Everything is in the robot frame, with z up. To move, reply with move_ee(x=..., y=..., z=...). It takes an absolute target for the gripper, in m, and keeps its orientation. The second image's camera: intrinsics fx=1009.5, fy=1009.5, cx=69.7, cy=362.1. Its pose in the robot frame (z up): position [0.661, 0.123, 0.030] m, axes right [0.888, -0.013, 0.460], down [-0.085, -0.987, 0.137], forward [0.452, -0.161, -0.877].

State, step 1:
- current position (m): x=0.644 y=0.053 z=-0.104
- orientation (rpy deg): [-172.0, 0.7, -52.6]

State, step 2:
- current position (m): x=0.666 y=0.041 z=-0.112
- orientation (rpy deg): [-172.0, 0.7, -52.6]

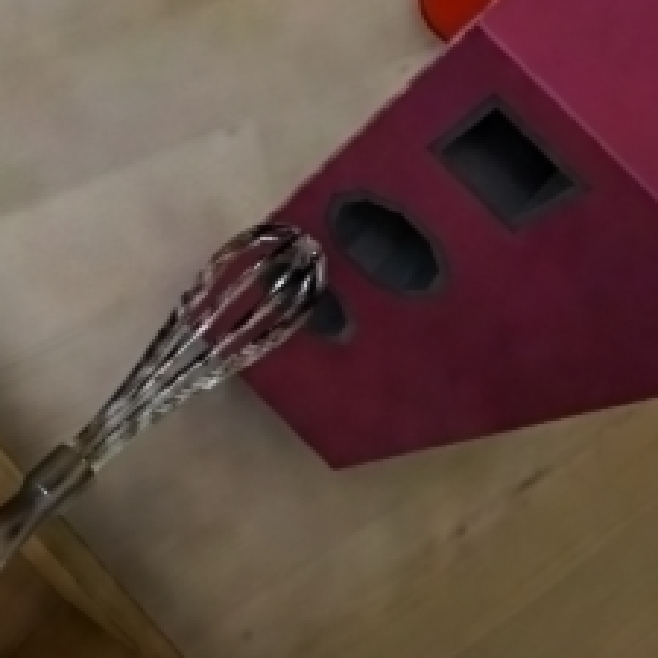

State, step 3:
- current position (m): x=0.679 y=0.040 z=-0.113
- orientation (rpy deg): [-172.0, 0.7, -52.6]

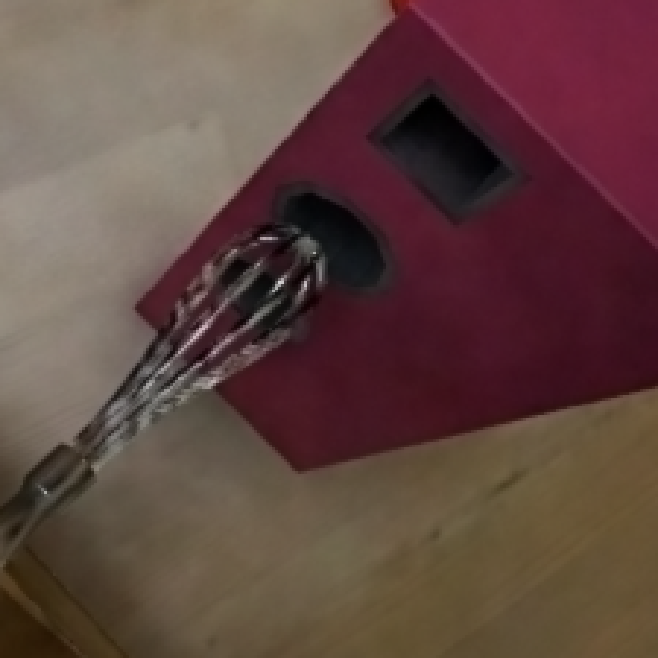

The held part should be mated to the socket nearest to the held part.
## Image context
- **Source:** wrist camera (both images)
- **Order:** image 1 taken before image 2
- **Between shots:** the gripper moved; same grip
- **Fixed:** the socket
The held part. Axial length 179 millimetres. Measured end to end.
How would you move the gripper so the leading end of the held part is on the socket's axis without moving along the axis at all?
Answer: move_ee(x=0.681, y=0.037, z=-0.113)
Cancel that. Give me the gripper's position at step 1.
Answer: x=0.644 y=0.053 z=-0.104
